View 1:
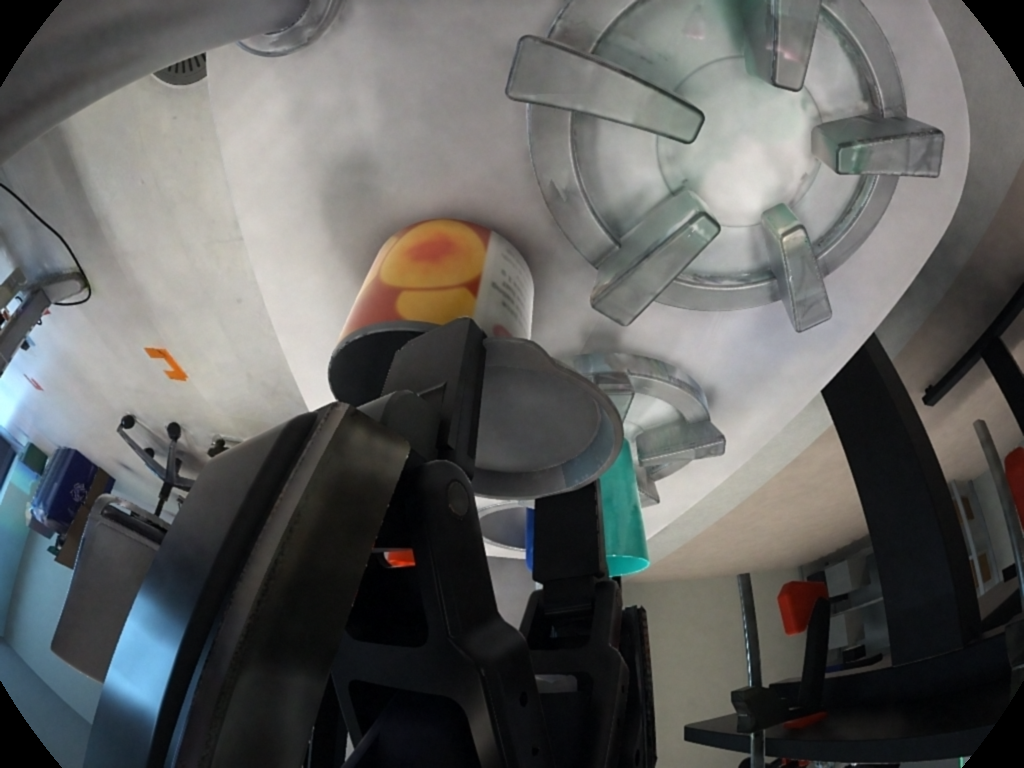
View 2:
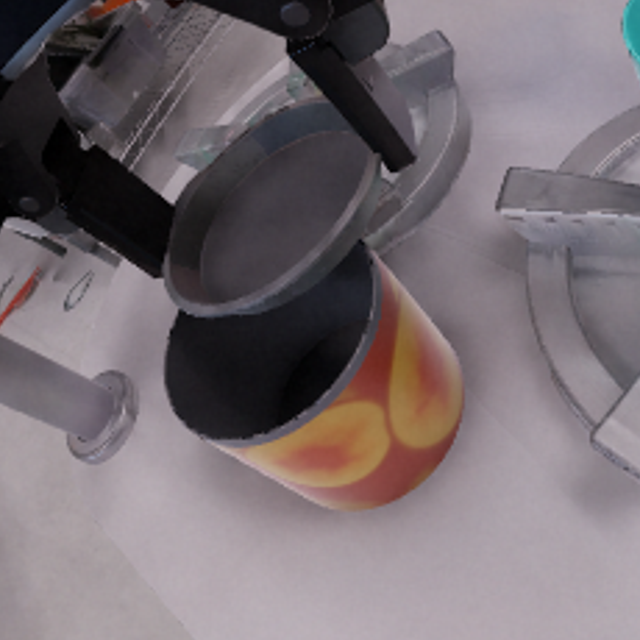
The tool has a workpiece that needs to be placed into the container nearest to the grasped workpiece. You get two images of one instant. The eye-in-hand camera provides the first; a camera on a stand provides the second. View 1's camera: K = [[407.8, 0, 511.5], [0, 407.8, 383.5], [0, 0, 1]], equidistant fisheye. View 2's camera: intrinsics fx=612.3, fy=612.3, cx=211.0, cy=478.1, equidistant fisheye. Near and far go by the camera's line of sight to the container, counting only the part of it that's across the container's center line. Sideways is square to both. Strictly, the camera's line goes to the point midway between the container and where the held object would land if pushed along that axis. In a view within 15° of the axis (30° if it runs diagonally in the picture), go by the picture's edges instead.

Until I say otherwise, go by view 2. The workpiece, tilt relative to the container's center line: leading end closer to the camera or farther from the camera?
Closer
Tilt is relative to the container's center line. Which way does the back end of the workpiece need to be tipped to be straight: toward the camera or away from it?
The back end needs to be tipped toward the camera.
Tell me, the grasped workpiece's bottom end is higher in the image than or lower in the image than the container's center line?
Higher
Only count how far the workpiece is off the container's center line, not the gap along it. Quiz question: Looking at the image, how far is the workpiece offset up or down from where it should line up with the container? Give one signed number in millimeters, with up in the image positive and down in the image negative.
+23 mm
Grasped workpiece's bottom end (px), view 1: x=504, y=419
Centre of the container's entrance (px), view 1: x=423, y=401
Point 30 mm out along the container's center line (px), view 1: x=403, y=491
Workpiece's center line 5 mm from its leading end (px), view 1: x=503, y=433
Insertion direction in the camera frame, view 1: [0.06, -0.78, 0.62]
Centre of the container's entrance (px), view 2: x=258, y=320
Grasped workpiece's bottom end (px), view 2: x=283, y=216
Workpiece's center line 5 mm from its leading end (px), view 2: x=270, y=205
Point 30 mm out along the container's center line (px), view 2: x=172, y=253
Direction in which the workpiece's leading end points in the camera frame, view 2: [0.69, 0.32, 0.65]
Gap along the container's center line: 6 mm
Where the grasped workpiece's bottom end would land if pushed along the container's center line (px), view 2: x=298, y=231
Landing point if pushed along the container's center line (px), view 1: x=506, y=401
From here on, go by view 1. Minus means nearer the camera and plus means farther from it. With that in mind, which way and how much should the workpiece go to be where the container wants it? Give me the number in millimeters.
+7 mm
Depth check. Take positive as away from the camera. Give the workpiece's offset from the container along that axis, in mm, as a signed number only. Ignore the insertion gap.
-7
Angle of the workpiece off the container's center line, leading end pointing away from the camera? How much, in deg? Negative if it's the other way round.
5
